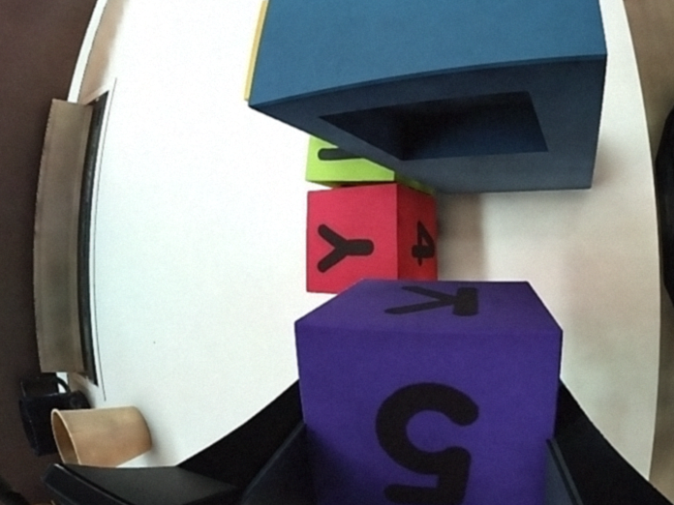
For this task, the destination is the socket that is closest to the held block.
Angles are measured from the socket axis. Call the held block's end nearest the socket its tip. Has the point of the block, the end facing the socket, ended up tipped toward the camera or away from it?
Toward the camera

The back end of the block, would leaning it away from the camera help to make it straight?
No

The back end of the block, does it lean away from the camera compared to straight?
Yes

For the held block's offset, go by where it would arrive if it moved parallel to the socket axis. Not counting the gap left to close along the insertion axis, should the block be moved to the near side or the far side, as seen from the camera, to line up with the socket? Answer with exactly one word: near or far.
far

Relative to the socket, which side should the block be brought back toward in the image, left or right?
Right

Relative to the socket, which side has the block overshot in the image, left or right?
Left

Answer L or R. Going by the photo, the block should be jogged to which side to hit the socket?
R
